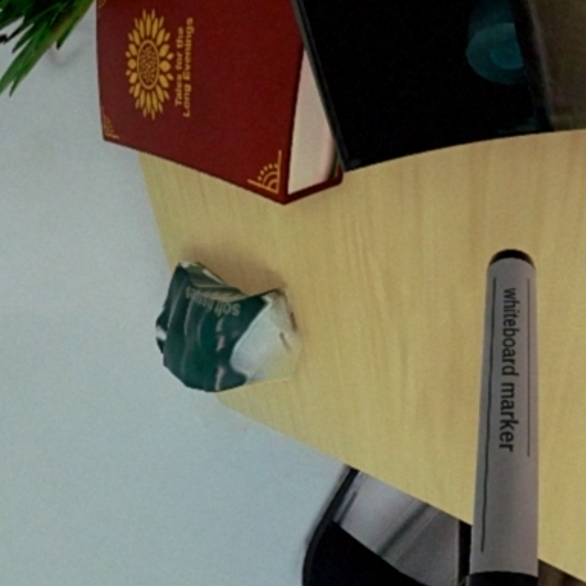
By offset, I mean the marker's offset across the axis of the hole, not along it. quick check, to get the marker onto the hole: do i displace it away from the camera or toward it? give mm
toward the camera, 3.7 mm
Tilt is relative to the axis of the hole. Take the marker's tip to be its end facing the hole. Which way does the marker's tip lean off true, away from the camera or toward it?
Away
